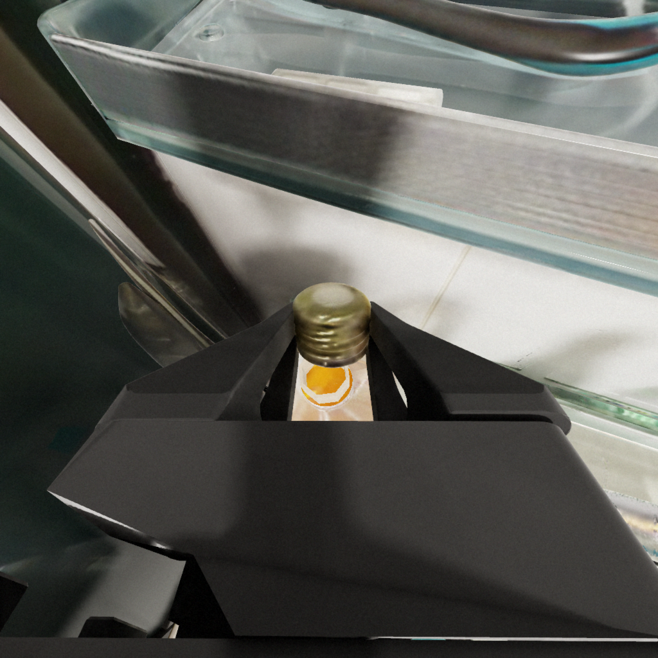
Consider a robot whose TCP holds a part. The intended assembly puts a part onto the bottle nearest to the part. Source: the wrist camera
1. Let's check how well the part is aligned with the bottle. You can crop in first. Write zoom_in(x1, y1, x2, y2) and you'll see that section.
zoom_in(230, 270, 400, 440)
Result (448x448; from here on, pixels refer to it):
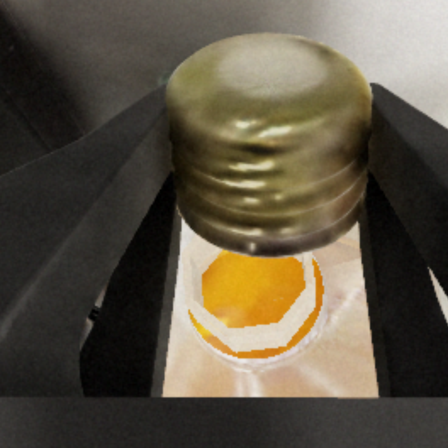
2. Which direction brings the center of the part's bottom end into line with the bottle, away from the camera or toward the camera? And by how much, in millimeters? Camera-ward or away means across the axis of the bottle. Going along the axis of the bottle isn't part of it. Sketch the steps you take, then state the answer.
Bottom at (270, 185), bottle at (248, 268)
Gap along the axis ≈ 19.4 mm
Pushed straight on, it lands at (275, 226)
Its miss has a component of 35.3 px away from the camera
Scale that way ≈ 5.64 px/mm
Offset = 35.3 / 5.64 = 6.3 mm
Answer: Toward, 6.3 mm
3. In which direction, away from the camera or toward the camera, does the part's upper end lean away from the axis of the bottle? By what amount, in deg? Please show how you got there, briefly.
Bottom at (270, 185)
10 mm back along its center line: (271, 134)
If it were straight, that would be at (267, 159)
The difference has a component of 26.9 px away from the camera
At about 6.55 px/mm, that's 26.9 / 6.55 = 4.1 mm
Its upper end leans asin(4.1 / 10) = 24° that way, so its bottom points toward the camera
Answer: Away, 24 degrees
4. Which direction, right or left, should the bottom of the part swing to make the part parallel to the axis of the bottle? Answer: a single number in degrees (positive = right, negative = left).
8
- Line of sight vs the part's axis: 47 degrees
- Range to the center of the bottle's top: 13.2 cm
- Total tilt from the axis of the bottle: 26 degrees
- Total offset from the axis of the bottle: 8.6 mm
